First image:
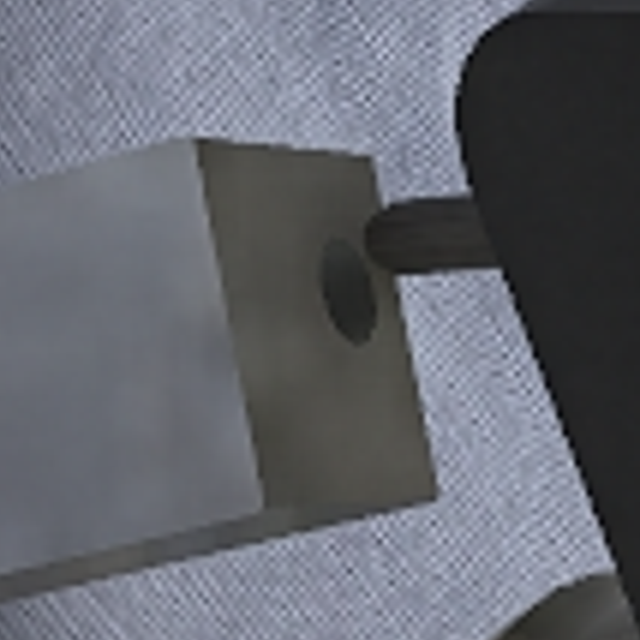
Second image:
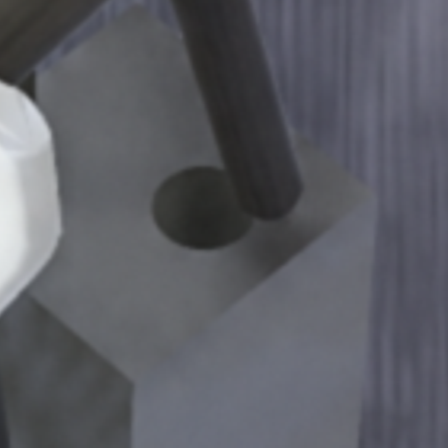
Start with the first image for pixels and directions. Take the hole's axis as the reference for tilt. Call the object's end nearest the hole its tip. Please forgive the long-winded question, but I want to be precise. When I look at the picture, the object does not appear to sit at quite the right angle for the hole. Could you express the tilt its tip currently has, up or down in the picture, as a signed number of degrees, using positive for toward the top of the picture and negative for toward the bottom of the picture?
+7.7°
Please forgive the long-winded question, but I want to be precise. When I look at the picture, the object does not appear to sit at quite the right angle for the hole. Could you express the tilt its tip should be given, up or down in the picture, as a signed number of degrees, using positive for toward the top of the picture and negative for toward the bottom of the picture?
-7.7°
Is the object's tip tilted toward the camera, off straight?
No.
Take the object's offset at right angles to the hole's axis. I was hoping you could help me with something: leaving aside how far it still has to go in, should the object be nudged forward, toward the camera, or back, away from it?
forward
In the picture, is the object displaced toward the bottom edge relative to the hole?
No
